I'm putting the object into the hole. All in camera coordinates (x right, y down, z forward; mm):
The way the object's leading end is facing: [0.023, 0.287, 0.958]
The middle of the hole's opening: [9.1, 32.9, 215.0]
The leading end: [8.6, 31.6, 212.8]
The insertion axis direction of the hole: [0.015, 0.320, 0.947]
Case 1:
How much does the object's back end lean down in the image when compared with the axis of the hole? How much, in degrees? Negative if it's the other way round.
+2
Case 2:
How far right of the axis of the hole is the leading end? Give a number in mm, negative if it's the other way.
-0.5
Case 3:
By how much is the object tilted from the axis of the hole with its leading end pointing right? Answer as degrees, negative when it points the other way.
0
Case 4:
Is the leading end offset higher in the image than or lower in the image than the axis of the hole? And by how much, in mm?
higher, 0.6 mm
